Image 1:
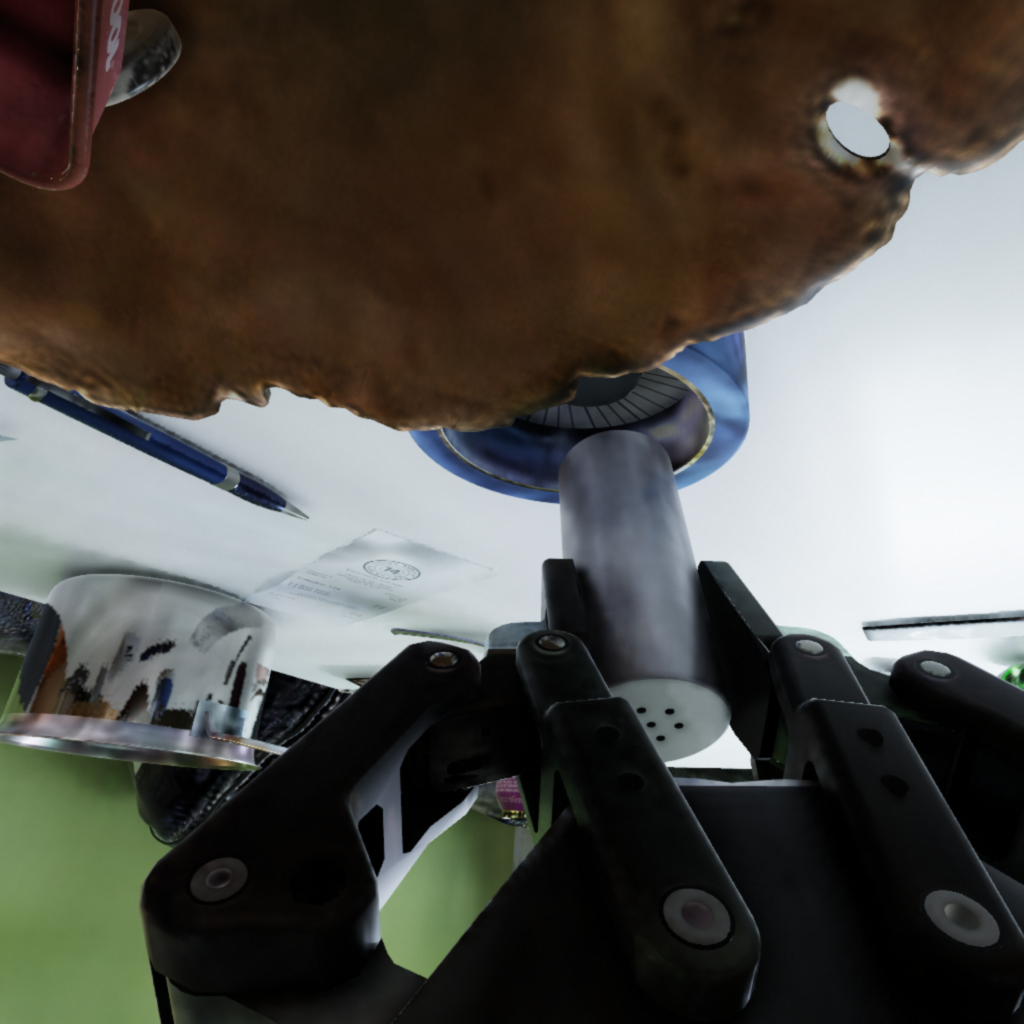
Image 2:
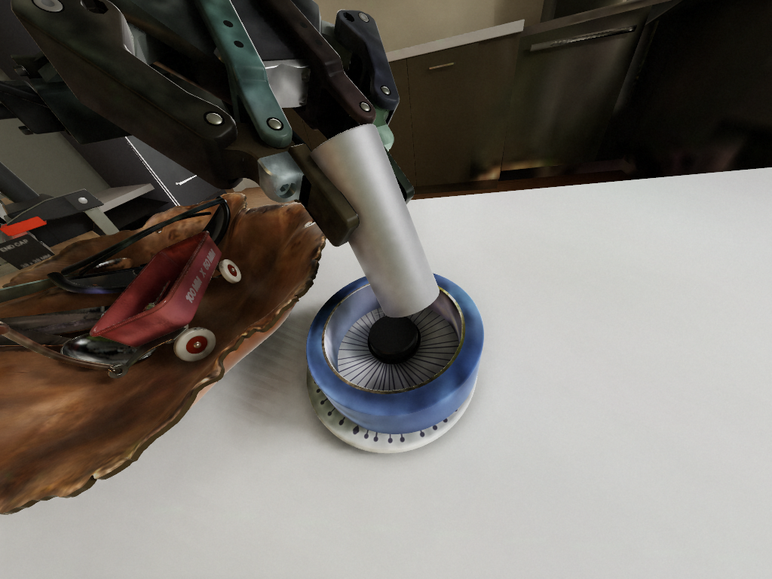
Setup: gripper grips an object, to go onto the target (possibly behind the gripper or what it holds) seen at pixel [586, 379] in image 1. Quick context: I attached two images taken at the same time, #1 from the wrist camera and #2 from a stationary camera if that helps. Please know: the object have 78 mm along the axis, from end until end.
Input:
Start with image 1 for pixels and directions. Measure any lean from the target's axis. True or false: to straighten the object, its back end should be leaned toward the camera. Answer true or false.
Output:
false
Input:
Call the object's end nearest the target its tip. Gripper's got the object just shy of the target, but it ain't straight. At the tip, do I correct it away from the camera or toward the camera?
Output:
Toward
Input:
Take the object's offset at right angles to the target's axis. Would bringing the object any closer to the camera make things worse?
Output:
No
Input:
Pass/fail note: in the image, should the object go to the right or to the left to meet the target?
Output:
To the left
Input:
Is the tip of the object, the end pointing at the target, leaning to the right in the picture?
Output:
No
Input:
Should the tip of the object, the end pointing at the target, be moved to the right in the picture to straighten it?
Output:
Yes
